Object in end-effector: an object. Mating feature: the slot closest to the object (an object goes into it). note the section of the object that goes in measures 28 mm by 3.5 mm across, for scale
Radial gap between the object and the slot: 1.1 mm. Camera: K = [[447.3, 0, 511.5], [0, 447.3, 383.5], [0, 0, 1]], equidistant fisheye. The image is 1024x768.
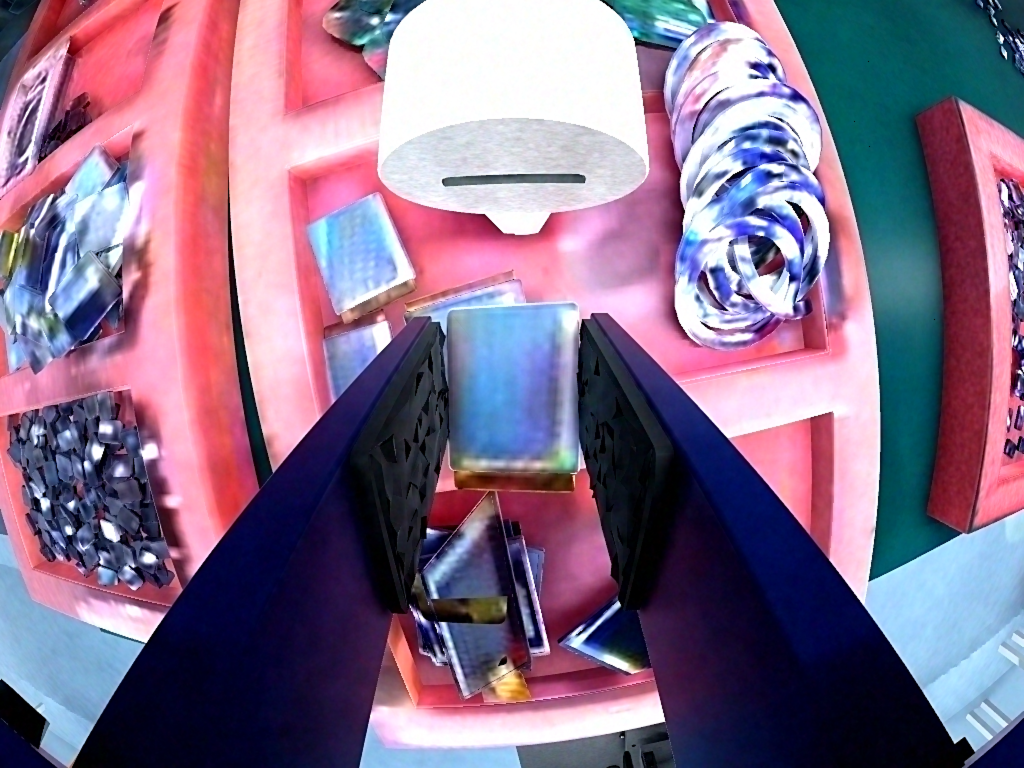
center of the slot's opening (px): [513, 179]
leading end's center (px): [513, 301]
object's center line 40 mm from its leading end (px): [516, 489]
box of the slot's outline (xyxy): [442, 173, 586, 186]
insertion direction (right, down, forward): [-0.01, -1.00, -0.09]
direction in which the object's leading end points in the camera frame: [-0.01, -1.00, -0.09]
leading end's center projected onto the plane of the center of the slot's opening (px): [512, 183]
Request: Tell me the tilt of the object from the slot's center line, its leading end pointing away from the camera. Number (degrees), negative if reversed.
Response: 0
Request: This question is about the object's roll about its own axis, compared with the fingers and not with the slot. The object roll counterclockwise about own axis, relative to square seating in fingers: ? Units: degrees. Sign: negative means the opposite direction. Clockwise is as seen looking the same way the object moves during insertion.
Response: 2
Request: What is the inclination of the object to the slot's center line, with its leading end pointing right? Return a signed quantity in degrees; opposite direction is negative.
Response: 0
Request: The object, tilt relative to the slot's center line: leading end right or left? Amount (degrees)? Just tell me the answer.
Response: 0 degrees
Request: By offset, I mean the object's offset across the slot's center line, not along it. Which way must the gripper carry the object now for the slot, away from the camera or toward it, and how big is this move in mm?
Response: Toward the camera, 2.9 mm.
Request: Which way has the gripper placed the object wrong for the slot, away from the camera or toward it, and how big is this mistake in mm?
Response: Away from the camera, 2.9 mm.
